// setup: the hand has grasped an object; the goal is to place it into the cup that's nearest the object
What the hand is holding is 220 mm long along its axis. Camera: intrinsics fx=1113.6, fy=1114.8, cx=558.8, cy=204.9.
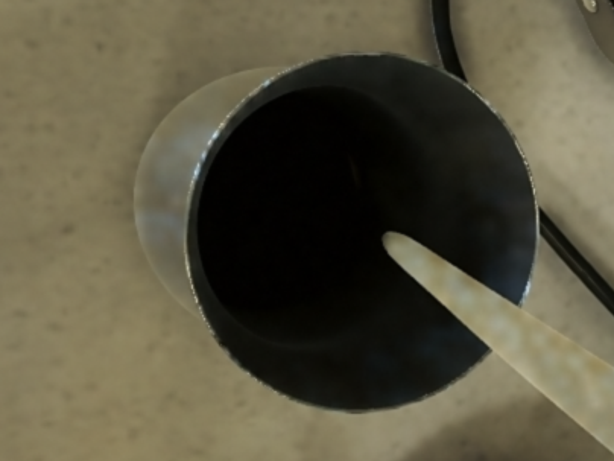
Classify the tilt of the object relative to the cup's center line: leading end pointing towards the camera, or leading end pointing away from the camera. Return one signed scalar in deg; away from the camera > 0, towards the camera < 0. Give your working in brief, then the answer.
If it were straight, the object would be seen about 17° from end-on
It's seen about 11° from end-on
Its rear end leans 17 - 11 = 6° towards the camera, so its leading end points away from the camera
So: 6
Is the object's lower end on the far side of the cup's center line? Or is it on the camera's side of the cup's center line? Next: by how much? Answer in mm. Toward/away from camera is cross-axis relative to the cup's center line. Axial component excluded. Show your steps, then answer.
Leading end at (387, 237), cup at (373, 233)
Gap along the axis ≈ 12.2 mm
Pushed straight in, it lands at (372, 233)
Its miss has a component of 0.9 px towards the camera
Scale that way ≈ 4.35 px/mm
Offset = 0.9 / 4.35 = 0.2 mm
So: Camera's side, 0.2 mm
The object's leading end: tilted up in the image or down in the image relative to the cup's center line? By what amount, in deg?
Up, 3°
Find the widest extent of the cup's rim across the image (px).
357 px
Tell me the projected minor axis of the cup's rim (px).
344 px
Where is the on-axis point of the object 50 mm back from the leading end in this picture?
(432, 270)
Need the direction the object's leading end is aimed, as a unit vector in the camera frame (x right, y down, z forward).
[-0.30, -0.08, 0.95]
